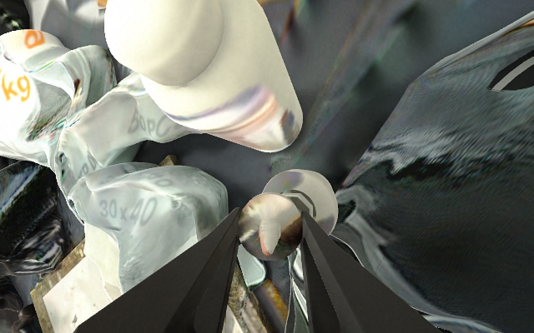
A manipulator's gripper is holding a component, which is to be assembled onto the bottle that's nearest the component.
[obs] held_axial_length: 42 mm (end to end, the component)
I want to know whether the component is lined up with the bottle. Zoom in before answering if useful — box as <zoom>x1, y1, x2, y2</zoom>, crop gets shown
<zoom>180, 150, 330, 300</zoom>
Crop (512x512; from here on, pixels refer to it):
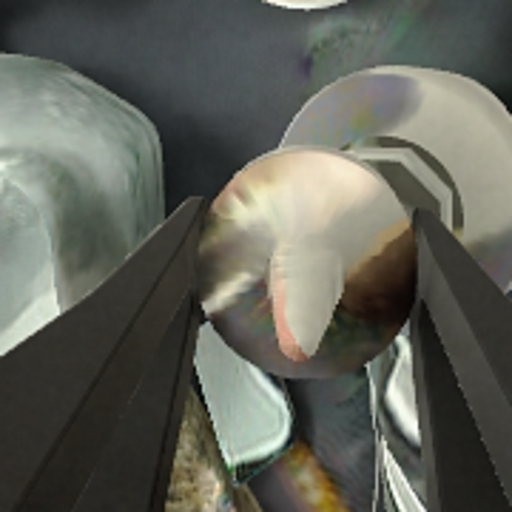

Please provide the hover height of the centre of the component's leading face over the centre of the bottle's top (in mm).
14.9

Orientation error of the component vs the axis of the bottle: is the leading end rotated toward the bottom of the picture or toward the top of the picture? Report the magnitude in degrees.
1 deg up

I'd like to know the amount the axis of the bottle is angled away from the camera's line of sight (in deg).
17

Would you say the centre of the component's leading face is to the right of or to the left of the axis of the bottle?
Left

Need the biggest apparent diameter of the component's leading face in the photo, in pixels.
202

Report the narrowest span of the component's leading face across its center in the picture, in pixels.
198

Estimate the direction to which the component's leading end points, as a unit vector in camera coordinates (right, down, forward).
[0.05, 0.02, 1.00]

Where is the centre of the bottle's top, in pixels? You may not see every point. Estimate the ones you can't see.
(374, 225)

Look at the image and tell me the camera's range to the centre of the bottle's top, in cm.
13.1 cm

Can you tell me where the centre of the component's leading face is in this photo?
(308, 244)

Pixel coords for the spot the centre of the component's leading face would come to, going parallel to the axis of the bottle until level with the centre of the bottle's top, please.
(328, 225)

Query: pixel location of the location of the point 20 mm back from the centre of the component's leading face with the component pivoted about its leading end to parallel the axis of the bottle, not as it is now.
(271, 277)

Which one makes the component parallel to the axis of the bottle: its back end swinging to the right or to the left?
Left

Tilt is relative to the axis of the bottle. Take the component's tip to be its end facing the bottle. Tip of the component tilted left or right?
Left
